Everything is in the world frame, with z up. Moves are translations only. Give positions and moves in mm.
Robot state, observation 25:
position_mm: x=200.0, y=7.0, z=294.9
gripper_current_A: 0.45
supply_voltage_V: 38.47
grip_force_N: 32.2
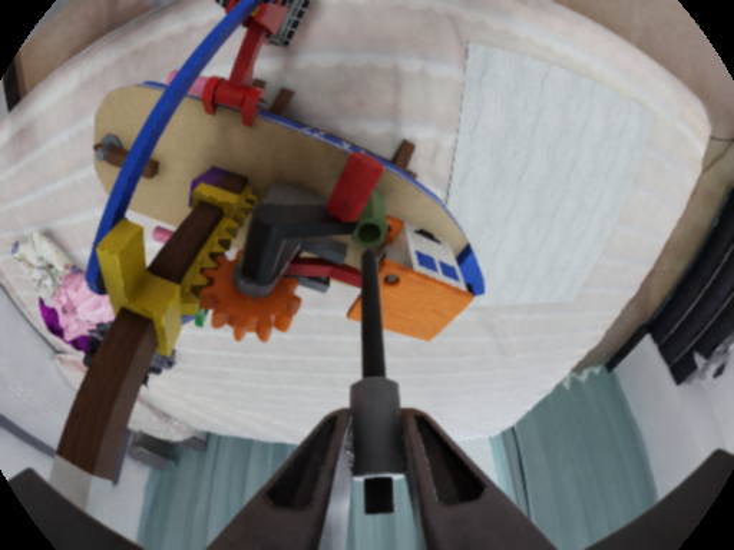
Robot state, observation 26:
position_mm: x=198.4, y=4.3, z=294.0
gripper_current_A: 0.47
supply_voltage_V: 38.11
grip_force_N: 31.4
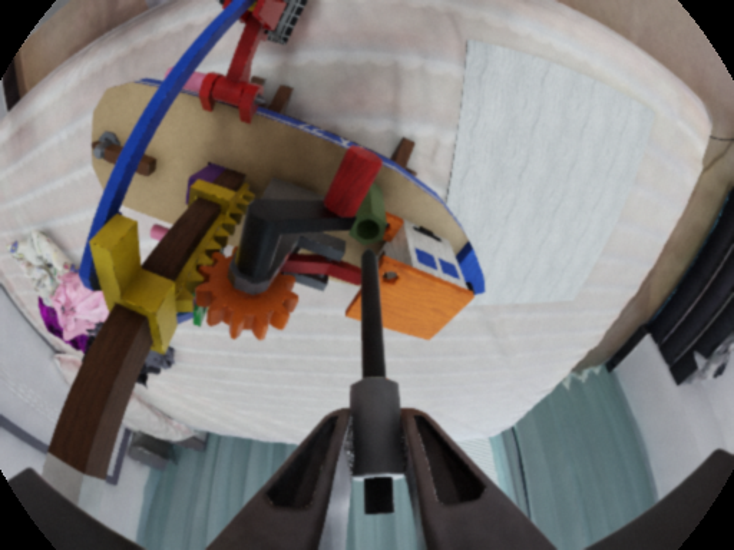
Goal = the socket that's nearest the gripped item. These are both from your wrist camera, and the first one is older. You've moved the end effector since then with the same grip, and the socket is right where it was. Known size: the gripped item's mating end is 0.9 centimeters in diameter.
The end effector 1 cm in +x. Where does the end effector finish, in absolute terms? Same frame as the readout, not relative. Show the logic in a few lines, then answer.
Now at x=198.4, y=4.3, z=294.0
Move by x=10.0, y=0.0, z=0.0
x: 198.4 + 10.0 = 208.4
y: 4.3 + 0.0 = 4.3
z: 294.0 + 0.0 = 294.0
Final answer: x=208.4, y=4.3, z=294.0

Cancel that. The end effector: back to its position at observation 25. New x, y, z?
x=200.0, y=7.0, z=294.9
